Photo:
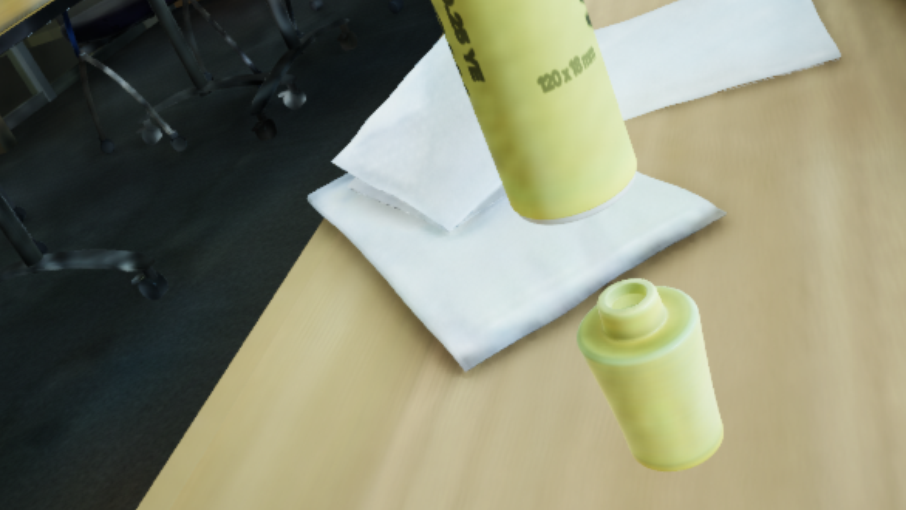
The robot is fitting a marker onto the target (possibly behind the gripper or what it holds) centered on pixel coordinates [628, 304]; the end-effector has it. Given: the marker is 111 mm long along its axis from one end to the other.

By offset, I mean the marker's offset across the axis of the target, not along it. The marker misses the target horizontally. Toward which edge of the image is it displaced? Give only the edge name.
left
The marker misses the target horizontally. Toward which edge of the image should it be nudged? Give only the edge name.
right
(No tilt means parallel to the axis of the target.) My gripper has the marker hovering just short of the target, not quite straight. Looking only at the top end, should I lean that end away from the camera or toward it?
Away from the camera.
